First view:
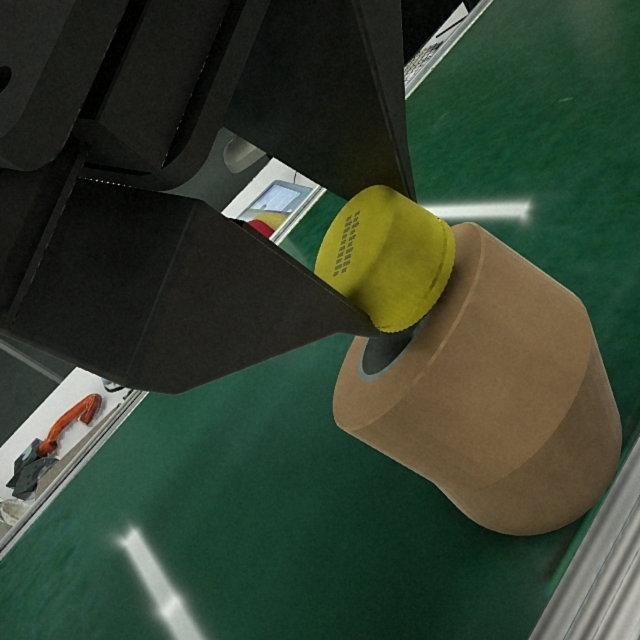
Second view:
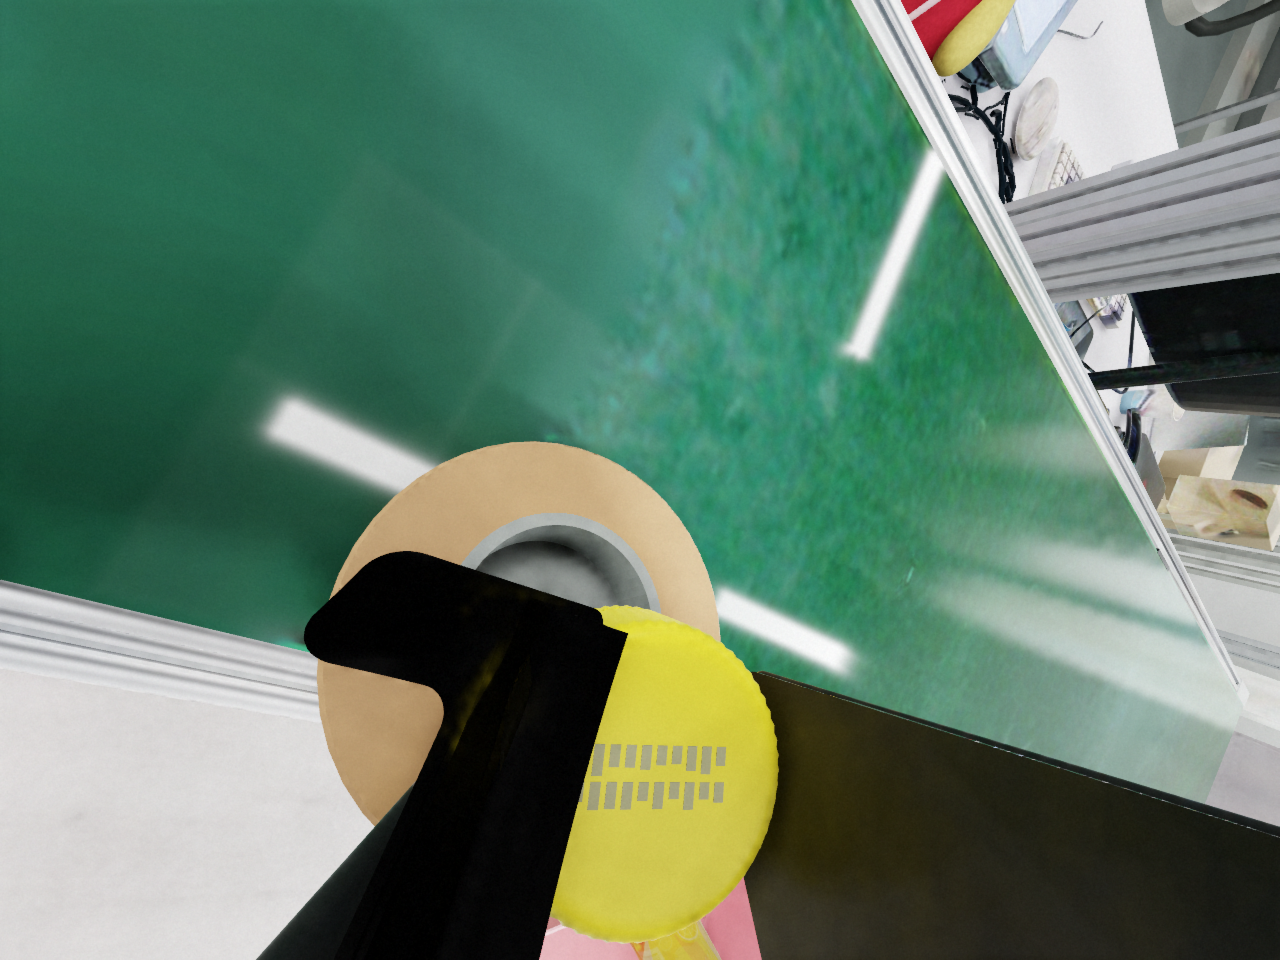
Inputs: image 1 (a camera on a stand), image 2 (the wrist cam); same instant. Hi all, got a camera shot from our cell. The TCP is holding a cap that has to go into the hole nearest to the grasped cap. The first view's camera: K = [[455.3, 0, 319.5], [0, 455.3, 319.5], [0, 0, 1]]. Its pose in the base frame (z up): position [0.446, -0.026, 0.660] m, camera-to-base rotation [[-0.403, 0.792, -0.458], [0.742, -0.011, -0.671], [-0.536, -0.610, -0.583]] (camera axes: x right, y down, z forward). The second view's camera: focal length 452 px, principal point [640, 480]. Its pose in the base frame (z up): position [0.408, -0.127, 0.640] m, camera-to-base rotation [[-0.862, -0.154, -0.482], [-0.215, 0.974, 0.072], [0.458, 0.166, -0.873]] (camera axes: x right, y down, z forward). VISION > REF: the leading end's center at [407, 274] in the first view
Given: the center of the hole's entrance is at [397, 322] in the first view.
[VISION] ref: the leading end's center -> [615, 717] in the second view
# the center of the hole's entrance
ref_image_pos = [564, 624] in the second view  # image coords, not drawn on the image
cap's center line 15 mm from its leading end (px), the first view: [362, 250]
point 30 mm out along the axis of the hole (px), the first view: [307, 264]
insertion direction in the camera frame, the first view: [0.84, 0.52, 0.17]
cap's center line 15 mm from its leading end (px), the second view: [642, 759]
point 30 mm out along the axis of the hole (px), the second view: [664, 600]
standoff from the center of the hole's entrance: 7.5 mm
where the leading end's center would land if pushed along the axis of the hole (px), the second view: [593, 714]
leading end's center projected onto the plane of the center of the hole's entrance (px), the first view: [430, 290]
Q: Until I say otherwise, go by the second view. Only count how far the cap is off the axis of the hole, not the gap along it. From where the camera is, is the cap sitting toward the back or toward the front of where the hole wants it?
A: back
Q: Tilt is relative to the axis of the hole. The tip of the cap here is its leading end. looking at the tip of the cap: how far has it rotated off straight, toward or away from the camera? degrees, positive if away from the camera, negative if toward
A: +15°
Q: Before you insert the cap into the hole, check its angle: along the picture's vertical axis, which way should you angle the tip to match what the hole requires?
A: Down
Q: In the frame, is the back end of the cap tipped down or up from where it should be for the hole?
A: down
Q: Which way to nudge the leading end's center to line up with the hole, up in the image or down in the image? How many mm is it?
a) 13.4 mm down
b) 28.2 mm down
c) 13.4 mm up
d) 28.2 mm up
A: c
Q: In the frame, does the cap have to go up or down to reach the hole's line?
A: It has to go up in the frame.
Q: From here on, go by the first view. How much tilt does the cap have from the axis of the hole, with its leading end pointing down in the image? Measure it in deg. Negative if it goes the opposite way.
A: -6
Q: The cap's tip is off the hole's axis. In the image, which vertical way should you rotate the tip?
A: Down
